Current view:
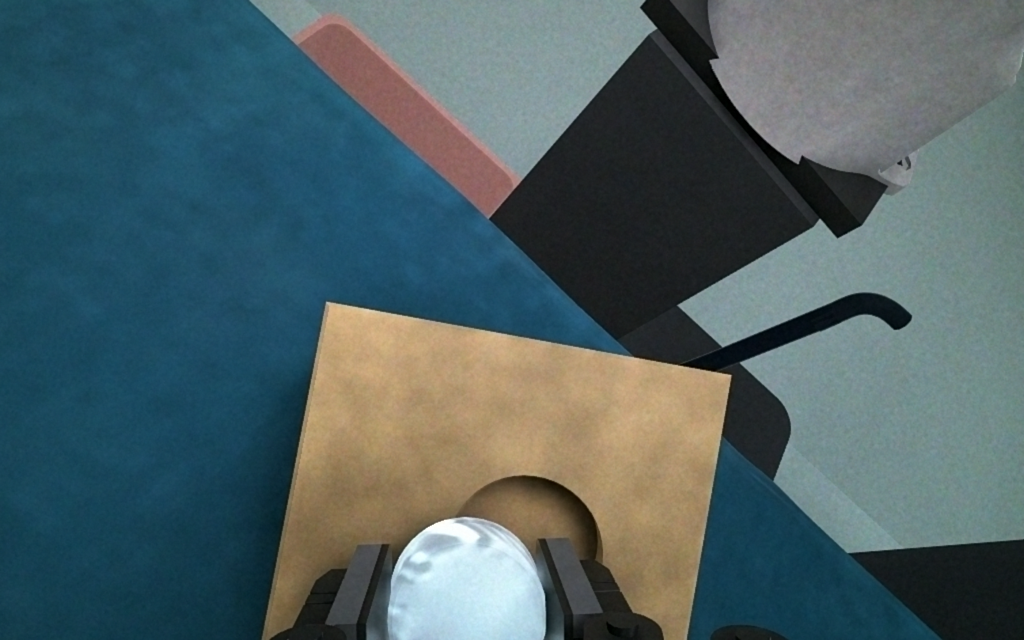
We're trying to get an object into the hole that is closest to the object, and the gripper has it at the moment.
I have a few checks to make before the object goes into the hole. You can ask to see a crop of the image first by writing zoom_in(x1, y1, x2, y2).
zoom_in(230, 180, 690, 640)
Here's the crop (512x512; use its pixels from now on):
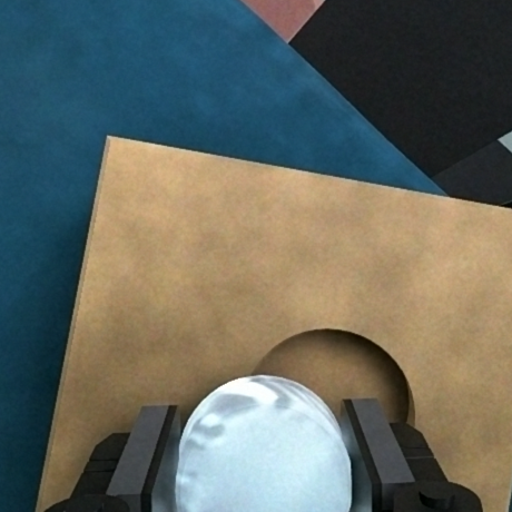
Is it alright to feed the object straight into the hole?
No. Tilt the object's rear end 4° left, pivoting on its leading end. Shift the object 12.9 mm right and 4.3 mm toward the camera. Then guide it straight in.
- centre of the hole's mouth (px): (327, 416)
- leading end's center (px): (262, 457)
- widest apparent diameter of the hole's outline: 176 px
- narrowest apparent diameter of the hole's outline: 173 px
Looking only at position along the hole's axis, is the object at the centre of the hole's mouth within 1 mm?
no
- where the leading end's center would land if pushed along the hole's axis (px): (266, 432)
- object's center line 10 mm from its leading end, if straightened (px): (258, 477)
